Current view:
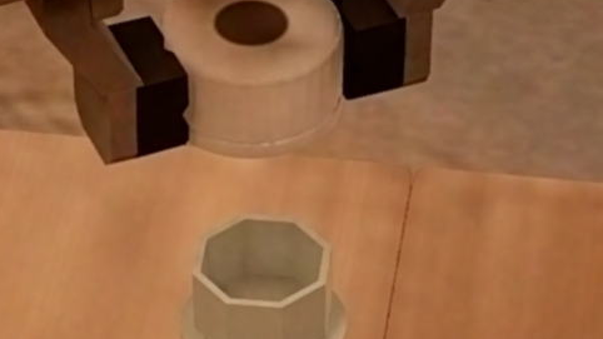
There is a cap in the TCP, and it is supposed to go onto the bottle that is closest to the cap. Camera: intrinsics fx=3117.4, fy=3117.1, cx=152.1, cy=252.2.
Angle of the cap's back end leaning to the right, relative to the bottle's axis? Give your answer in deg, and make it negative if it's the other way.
1
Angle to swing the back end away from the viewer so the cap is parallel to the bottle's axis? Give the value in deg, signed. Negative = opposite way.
-1
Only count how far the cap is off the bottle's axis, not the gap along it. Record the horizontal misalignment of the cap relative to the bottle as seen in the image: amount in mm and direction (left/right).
1.4 mm left
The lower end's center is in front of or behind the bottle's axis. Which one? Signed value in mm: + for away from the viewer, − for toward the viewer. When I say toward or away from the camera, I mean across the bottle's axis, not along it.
-0.7
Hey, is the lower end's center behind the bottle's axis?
No
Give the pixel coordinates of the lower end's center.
(251, 102)
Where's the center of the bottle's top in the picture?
(261, 259)
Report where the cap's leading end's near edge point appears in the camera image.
(252, 160)
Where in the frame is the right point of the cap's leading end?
(342, 101)
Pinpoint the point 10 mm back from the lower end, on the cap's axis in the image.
(251, 57)
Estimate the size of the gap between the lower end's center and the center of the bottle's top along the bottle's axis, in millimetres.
38.0
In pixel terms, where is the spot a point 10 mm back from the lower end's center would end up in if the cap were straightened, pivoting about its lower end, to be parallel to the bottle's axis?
(250, 57)
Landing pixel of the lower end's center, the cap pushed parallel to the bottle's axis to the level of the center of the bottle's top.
(254, 262)
